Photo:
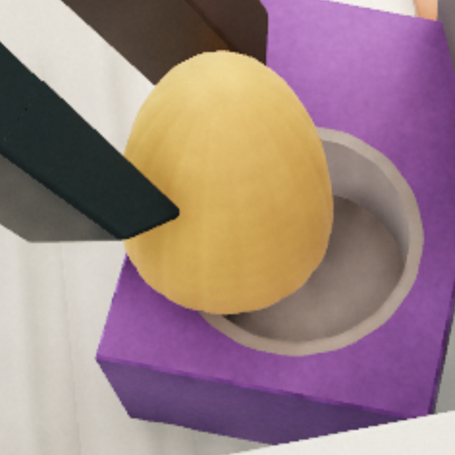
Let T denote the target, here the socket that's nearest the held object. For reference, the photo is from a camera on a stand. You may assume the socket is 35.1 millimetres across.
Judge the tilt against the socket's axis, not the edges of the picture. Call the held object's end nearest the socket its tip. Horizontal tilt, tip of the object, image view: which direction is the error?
Left
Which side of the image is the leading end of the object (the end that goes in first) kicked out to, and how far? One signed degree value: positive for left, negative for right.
4°
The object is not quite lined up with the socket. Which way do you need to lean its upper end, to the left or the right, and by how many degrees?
To the left, 4°
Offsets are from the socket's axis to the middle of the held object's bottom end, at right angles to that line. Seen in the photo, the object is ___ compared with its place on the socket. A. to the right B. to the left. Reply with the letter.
B
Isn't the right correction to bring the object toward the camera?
Yes
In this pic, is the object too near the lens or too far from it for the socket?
Too far
